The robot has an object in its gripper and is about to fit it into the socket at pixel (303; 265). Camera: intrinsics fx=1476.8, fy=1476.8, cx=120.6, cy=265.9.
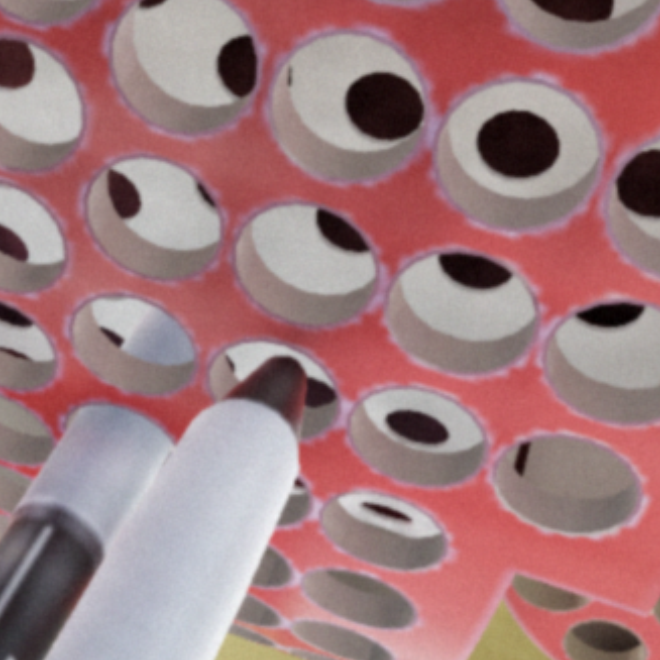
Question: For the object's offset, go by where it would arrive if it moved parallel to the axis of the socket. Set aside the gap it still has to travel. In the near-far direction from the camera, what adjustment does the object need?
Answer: Move it nearer the camera.
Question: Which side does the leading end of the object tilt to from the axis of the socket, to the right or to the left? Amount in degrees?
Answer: 3 deg right
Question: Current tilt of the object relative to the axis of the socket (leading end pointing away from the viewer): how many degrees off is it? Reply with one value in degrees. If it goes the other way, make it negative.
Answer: 2
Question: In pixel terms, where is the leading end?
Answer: (289, 366)
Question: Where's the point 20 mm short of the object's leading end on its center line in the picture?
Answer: (217, 499)
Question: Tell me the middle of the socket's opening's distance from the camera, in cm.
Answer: 13.5 cm
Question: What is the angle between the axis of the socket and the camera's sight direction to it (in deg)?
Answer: 37
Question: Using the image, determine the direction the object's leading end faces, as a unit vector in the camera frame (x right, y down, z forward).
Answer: [0.38, -0.50, 0.78]
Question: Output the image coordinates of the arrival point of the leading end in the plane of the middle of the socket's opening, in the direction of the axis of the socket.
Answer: (295, 352)
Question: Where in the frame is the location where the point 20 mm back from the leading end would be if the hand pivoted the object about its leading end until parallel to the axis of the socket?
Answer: (226, 511)
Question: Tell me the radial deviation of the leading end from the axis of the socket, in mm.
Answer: 10.2
